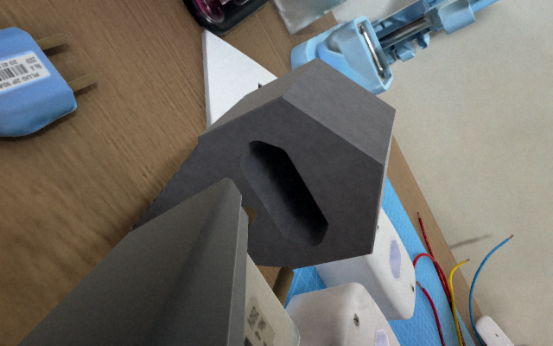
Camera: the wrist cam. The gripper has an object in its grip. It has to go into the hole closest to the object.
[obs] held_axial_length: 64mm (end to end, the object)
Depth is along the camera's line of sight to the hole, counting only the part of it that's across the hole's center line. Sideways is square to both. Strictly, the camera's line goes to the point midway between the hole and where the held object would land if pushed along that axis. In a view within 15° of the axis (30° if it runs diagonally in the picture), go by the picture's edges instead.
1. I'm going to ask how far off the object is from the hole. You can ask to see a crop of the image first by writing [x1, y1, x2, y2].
[160, 96, 410, 346]
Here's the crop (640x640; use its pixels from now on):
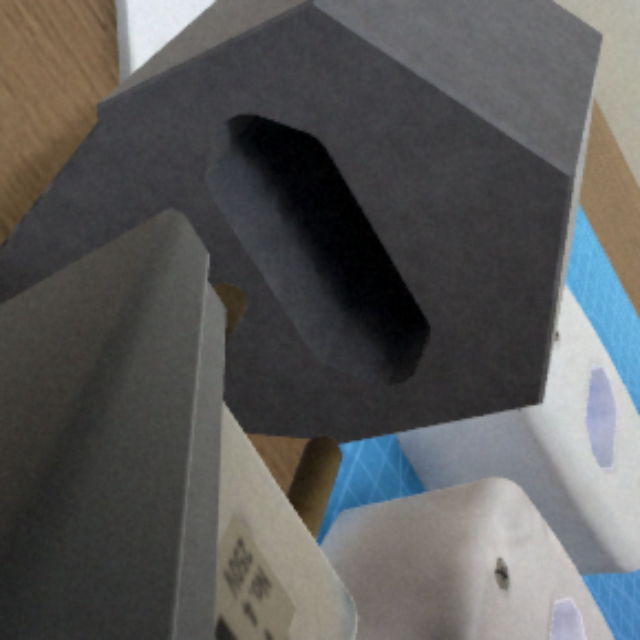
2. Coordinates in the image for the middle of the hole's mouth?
(318, 257)
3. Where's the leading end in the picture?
(280, 370)
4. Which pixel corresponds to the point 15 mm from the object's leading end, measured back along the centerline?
(235, 470)
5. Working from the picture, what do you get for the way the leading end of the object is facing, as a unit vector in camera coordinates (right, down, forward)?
[0.25, -0.42, 0.87]
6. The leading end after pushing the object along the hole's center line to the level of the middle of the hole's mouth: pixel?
(335, 266)
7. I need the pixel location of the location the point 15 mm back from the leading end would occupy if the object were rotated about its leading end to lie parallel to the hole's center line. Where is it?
(222, 481)
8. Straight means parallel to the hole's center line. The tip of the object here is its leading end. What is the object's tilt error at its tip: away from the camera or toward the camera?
The tip is off by 8° away from the camera.
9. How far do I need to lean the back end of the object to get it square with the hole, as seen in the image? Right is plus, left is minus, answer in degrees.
-2°
